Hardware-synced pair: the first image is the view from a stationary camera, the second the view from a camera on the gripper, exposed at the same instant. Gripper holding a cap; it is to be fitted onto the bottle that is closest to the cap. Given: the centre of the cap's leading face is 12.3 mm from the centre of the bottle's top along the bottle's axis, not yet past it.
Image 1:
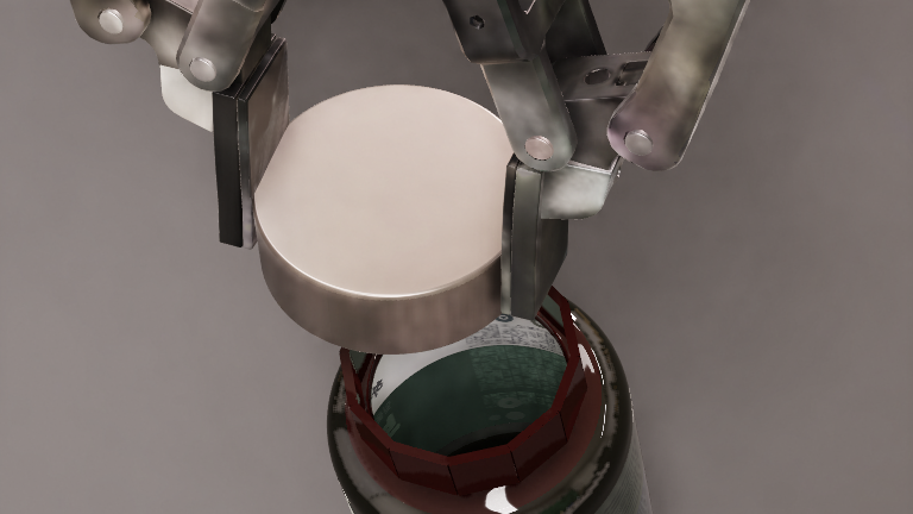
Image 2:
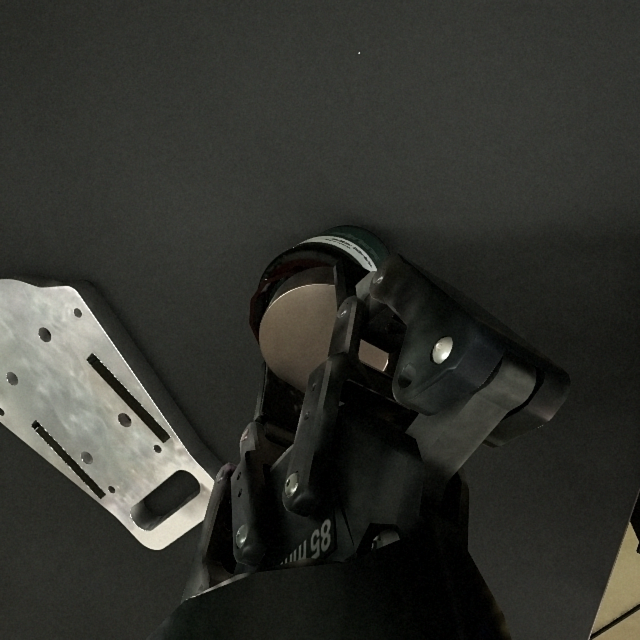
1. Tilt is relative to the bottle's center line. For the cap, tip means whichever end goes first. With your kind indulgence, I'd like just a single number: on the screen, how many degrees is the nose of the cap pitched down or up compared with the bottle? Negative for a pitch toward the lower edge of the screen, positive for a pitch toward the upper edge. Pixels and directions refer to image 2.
+9°

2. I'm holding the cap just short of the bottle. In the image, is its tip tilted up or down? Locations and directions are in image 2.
Up

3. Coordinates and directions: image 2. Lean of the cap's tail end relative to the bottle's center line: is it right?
Yes

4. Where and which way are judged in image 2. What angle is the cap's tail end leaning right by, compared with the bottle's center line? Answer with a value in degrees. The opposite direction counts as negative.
+9

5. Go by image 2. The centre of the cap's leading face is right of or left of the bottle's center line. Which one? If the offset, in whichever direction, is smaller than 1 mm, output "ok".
Right

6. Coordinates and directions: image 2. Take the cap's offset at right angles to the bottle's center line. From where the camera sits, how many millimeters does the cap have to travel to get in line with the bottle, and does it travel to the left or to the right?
21 mm, to the left

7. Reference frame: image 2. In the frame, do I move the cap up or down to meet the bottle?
down

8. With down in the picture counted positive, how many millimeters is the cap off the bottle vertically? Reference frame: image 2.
-5 mm
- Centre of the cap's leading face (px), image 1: (397, 246)
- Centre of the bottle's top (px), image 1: (459, 354)
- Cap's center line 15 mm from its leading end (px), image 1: (393, 196)
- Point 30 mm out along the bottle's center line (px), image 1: (437, 283)
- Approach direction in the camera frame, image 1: [0.14, 0.47, 0.87]
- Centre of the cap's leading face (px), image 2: (329, 324)
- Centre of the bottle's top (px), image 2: (294, 321)
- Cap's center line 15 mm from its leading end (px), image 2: (324, 341)
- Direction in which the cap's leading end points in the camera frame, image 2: [0.14, -0.46, 0.88]
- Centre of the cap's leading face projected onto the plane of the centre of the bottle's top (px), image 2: (336, 315)
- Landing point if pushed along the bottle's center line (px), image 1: (406, 275)
